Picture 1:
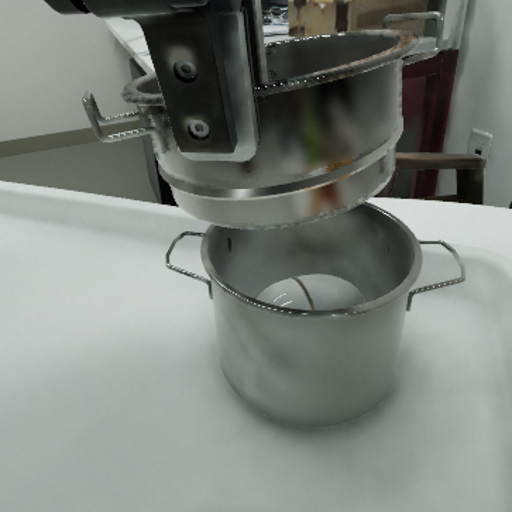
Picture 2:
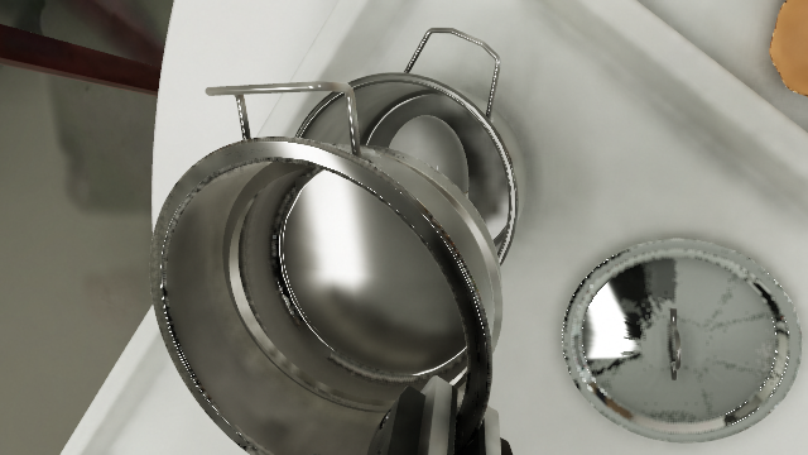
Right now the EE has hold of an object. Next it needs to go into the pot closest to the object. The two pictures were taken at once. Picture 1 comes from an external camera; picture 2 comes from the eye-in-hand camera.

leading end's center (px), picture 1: (280, 178)
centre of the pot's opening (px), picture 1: (306, 239)
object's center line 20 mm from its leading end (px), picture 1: (273, 128)
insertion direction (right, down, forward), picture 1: [0.06, 0.89, 0.45]
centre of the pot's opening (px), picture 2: (391, 201)
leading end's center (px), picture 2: (378, 270)
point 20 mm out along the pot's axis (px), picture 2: (373, 211)
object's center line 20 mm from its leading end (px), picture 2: (349, 295)
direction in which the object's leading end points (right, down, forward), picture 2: [0.38, -0.30, 0.87]
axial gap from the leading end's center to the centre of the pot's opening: 37.5 mm
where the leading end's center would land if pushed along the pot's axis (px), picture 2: (412, 242)
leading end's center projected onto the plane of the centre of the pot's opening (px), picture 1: (281, 257)
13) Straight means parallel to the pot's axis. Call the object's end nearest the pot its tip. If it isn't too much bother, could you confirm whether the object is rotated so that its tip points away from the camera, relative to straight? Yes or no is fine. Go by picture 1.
No
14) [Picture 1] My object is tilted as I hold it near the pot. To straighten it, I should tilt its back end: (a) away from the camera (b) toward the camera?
b
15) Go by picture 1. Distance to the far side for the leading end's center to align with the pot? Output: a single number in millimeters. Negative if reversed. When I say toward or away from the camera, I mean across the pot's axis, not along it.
14.1
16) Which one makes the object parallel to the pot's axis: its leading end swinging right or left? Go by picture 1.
left
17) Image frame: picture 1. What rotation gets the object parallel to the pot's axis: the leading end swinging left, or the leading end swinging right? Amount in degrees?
left, 7°
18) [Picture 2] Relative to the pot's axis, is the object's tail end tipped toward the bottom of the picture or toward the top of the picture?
down
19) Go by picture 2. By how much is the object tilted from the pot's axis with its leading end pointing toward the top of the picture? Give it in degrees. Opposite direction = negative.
6
